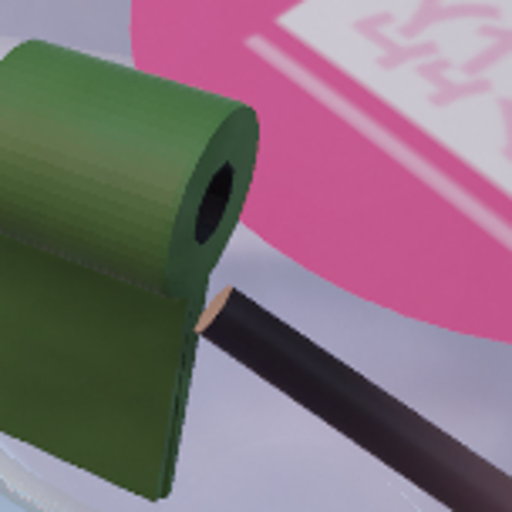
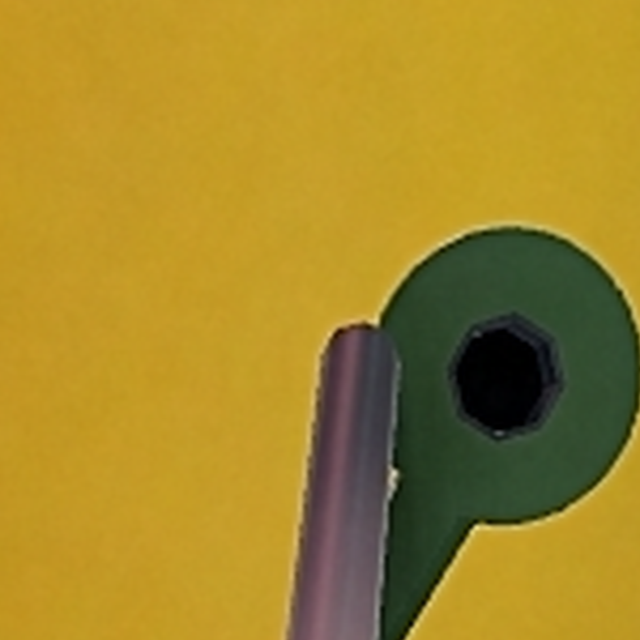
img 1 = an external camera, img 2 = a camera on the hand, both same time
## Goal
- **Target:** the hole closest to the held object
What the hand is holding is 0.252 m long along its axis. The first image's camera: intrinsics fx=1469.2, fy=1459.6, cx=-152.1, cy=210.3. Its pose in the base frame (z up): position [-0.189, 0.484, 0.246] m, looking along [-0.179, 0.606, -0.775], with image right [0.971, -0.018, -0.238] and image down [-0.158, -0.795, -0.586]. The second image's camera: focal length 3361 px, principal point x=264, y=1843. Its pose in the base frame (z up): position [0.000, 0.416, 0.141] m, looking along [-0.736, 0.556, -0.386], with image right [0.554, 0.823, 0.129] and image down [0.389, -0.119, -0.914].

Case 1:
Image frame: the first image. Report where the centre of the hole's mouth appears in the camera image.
x=214, y=203

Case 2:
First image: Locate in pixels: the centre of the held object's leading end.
x=213, y=308

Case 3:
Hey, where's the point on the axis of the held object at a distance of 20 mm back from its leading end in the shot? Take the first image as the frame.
x=425, y=455

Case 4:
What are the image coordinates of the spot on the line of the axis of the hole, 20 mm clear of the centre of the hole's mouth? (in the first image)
x=461, y=289

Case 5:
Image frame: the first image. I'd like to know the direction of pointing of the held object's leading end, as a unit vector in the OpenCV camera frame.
[-0.82, -0.57, 0.03]

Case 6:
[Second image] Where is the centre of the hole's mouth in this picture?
x=506, y=377

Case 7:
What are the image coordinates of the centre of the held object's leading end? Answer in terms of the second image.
x=360, y=358

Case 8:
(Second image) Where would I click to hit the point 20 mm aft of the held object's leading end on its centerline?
x=341, y=544

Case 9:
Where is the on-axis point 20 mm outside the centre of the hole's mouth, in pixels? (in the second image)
x=522, y=372

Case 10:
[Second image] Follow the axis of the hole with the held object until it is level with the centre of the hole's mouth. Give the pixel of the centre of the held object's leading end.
x=360, y=359

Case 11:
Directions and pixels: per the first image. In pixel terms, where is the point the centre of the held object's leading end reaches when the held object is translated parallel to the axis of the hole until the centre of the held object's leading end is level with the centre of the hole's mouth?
x=163, y=289

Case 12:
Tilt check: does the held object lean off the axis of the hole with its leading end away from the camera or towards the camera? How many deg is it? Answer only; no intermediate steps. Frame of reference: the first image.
Towards, 27 degrees

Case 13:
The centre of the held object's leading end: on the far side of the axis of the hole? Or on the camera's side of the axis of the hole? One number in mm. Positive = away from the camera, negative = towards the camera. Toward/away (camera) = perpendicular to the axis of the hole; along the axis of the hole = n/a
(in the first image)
-5

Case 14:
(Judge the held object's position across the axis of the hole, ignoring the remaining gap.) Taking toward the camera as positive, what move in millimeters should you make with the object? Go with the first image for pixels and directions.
-5 mm

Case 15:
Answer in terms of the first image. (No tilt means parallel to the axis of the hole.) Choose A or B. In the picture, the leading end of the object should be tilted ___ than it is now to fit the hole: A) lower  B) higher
A

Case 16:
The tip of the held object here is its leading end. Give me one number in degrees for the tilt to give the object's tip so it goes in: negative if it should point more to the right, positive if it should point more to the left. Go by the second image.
+3°

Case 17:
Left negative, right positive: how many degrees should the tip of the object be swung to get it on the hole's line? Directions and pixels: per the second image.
-3°

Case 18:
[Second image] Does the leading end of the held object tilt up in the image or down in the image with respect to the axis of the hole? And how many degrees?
Up, 31 degrees

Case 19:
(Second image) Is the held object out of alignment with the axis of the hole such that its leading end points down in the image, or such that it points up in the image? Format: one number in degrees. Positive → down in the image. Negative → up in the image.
-31
